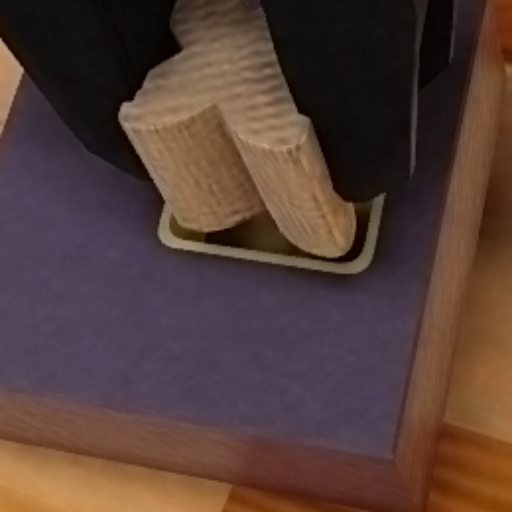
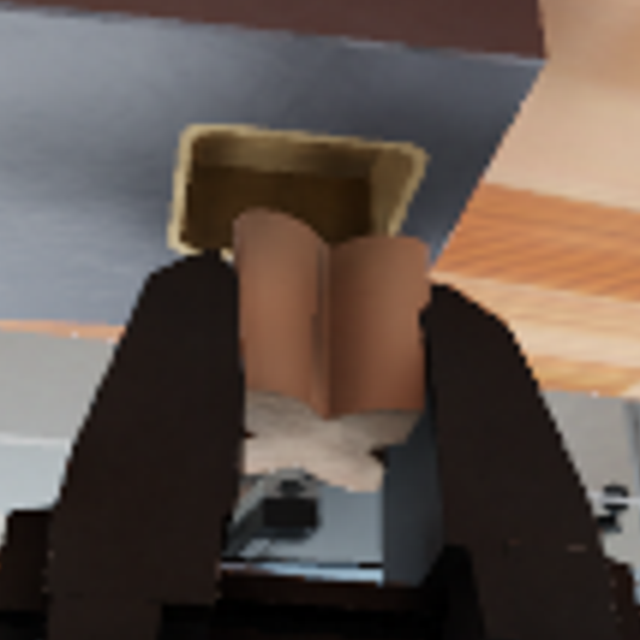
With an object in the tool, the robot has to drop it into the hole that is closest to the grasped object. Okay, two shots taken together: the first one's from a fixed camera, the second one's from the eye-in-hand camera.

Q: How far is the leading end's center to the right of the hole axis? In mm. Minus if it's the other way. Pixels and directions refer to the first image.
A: 0.5
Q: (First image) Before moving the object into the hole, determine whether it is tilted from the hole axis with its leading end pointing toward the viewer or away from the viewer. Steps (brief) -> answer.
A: Leading end at (285, 165)
20 mm back along its center line: (245, 77)
If it were straight, that would be at (250, 86)
The difference has a component of 11.0 px away from the viewer
At about 6.4 px/mm, that's 11.0 / 6.4 = 1.7 mm
Its rear end leans asin(1.7 / 20) = 5° that way, so its leading end points toward the viewer
Answer: toward
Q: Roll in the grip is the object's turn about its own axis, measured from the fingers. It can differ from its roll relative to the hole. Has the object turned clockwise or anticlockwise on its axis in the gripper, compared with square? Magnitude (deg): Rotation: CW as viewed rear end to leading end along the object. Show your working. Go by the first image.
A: Across its leading end, its midline runs from (202, 155) to (375, 177)
Square in the fingers, that would run from (200, 159) to (377, 173)
So it's rolled about 3° clockwise
Answer: clockwise, 3 deg
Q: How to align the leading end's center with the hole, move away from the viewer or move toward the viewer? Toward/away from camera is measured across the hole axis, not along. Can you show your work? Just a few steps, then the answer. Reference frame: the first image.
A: The first image: leading end at (285, 165), hole at (281, 163)
The second image: leading end at (315, 276), hole at (293, 203)
Let g be the gap along the axis, d the offset away from the first image's camera, and s the offset to the right in the first image
s ≈ 0.5 mm
In the first image it looks -0.5 mm out along the axis: 0.55 g + 0.84 d = -0.5
In the second image it looks 9.8 mm out along the axis: 0.84 g - 0.5 d - 0.21 s = 9.8
Solving: g = 8.2 mm, d = -6.0 mm
Answer: away
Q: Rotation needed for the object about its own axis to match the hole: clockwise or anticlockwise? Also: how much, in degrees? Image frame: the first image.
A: anticlockwise, 5 deg
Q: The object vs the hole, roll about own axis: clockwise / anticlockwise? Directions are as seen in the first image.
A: clockwise
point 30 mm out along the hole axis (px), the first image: (228, 46)
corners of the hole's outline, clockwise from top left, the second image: (193, 129), (425, 149), (373, 264), (177, 251)
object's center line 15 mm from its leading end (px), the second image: (314, 375)
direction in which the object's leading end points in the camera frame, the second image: [0.00, -0.86, 0.51]
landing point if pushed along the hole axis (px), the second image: (314, 224)
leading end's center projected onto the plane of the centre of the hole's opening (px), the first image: (298, 195)
